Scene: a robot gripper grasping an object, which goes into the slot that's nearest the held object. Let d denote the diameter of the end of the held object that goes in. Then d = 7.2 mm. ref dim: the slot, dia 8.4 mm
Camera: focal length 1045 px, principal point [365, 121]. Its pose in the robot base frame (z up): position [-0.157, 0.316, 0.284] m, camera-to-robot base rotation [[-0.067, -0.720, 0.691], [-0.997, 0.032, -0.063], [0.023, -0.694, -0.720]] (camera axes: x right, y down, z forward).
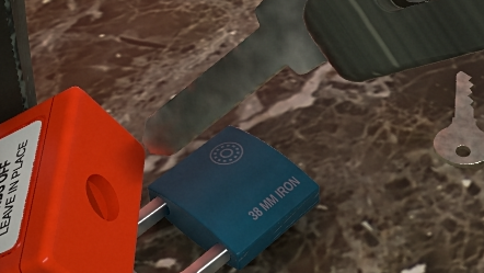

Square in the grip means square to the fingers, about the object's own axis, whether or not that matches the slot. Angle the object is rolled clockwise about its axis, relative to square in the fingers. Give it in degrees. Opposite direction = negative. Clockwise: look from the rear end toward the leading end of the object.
-1
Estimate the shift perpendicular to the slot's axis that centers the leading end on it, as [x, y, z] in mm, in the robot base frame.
[-5.5, -0.6, -0.8]
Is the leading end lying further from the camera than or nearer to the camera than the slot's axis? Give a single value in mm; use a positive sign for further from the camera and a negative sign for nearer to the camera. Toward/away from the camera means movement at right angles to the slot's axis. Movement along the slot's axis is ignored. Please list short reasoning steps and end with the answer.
Leading end at [148, 146], slot at [102, 197]
Gap along the axis ≈ 9.8 mm
Pushed straight in, it lands at [101, 169]
Its miss has a component of 11.8 px further from the camera
Scale that way ≈ 3.25 px/mm
Offset = 11.8 / 3.25 = 3.6 mm
So: 3.6
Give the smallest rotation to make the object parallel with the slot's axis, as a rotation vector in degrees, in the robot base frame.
[10, -2, -4]
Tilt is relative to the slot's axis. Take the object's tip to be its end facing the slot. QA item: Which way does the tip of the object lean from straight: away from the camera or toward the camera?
The tip leans 3° away from the camera.
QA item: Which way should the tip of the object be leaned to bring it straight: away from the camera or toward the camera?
The tip should be leaned 3° toward the camera.
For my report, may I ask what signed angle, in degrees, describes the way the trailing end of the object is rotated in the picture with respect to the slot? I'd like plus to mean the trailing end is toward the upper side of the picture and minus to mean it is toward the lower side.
+11°
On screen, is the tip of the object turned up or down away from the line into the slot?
down
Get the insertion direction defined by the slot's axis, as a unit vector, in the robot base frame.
[-0.02, 0.86, -0.51]
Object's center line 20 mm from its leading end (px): [235, 77]
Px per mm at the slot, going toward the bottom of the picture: 6.1
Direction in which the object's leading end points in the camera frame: [-0.75, 0.56, 0.35]
